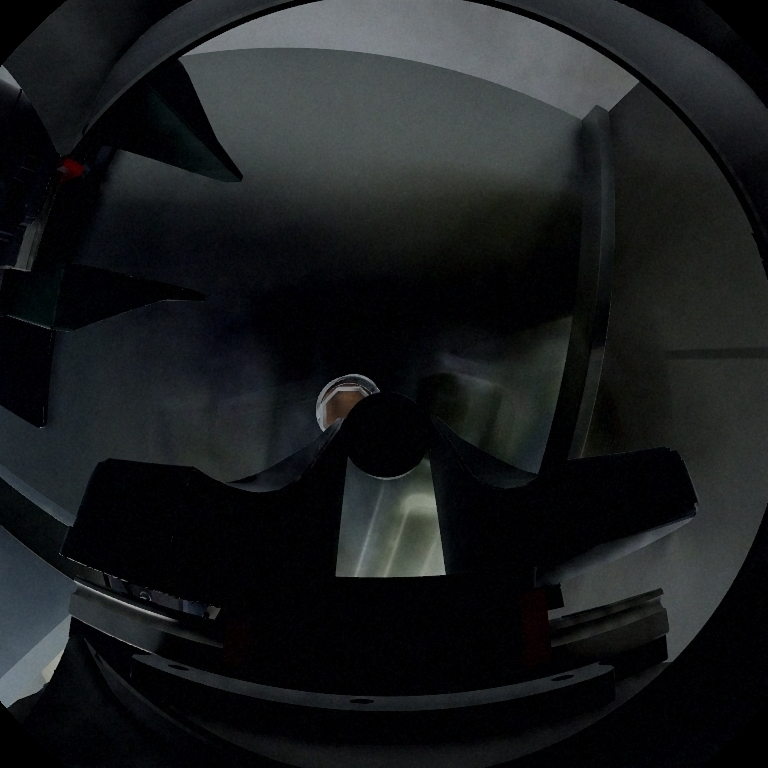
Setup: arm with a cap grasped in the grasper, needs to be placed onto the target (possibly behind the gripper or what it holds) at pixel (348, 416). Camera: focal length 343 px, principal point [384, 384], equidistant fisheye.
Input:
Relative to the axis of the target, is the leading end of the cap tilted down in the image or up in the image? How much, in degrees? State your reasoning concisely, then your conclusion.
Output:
Leading end at [387, 439]
10 mm back along its center line: [386, 436]
If it were straight, that would be at [388, 444]
The difference has a component of 7.8 px up in the image
At about 2.25 px/mm, that's 7.8 / 2.25 = 3.5 mm
Its tail end leans asin(3.5 / 10) = 20° that way, so its leading end points down in the image
Final answer: 20° down
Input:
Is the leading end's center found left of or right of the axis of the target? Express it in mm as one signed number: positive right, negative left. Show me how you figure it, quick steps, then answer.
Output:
Leading end at [387, 439], target at [348, 416]
Gap along the axis ≈ 19.0 mm
Pushed straight on, it lands at [384, 432]
Its miss has a component of 36.2 px right
Scale that way ≈ 1.95 px/mm
Offset = 36.2 / 1.95 = 18.6 mm
Final answer: 18.6
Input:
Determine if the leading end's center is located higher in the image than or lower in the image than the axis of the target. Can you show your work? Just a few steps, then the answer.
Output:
Leading end at [387, 439], target at [348, 416]
Gap along the axis ≈ 19.0 mm
Pushed straight on, it lands at [384, 432]
Its miss has a component of 16.3 px down in the image
Scale that way ≈ 1.92 px/mm
Offset = 16.3 / 1.92 = 8.5 mm
Final answer: lower
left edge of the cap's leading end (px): [347, 440]
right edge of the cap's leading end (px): [427, 438]
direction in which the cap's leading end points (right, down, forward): [0.04, 0.31, 0.95]
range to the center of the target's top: 17.6 cm
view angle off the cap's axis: 9°
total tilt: 21°
